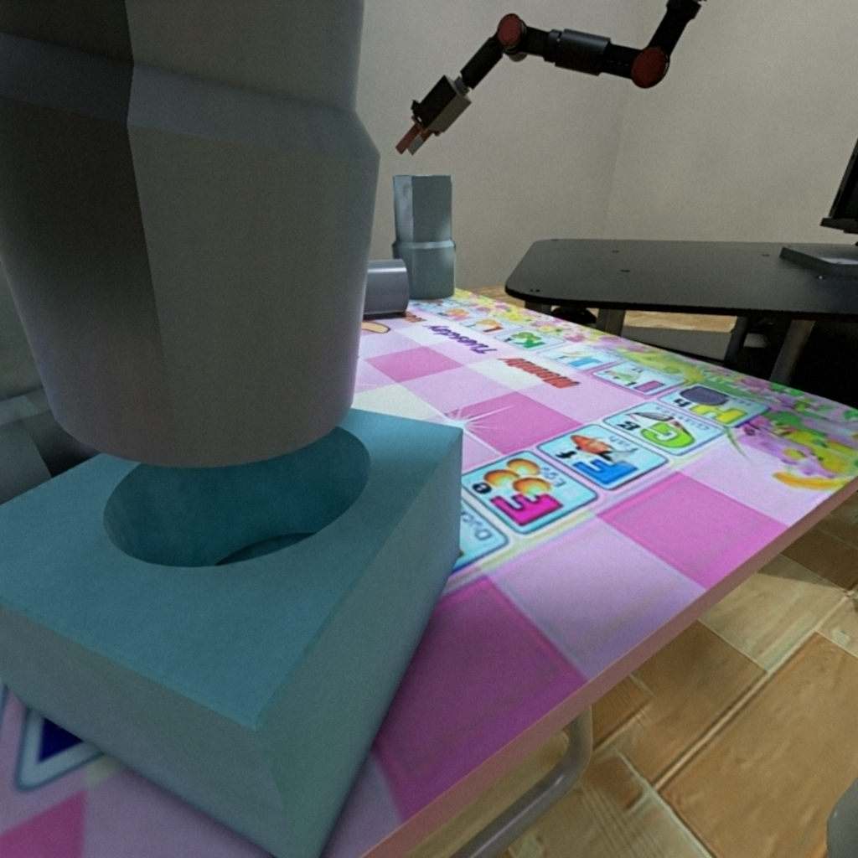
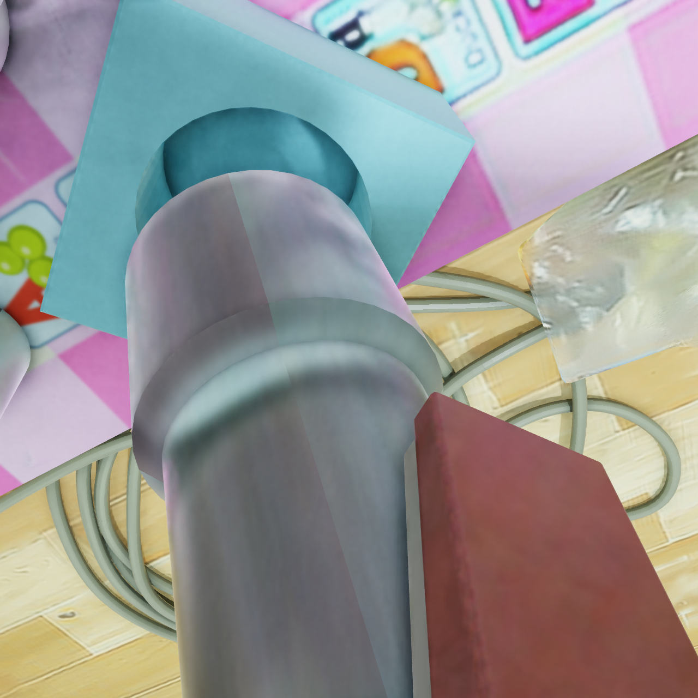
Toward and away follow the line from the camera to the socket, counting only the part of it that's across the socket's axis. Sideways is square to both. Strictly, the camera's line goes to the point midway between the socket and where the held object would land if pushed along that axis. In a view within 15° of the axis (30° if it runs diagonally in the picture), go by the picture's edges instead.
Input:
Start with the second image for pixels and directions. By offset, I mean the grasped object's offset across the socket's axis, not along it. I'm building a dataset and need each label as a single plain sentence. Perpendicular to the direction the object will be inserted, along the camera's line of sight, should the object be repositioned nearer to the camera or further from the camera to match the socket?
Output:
It should be repositioned nearer to the camera.

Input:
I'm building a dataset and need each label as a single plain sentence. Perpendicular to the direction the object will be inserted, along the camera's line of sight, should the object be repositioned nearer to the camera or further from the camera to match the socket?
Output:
It should be repositioned nearer to the camera.

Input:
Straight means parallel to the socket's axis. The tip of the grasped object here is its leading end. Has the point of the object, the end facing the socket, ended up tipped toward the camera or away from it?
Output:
Toward the camera

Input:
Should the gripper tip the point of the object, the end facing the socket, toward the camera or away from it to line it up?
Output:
Away from it

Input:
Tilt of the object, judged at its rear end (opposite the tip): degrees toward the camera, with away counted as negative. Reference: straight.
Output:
-4.3°

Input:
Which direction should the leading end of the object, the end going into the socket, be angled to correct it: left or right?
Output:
right

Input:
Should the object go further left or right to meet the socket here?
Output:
left

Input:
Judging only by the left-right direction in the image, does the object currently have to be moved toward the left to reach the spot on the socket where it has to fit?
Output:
Yes

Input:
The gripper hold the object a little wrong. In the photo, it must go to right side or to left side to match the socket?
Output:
Left side
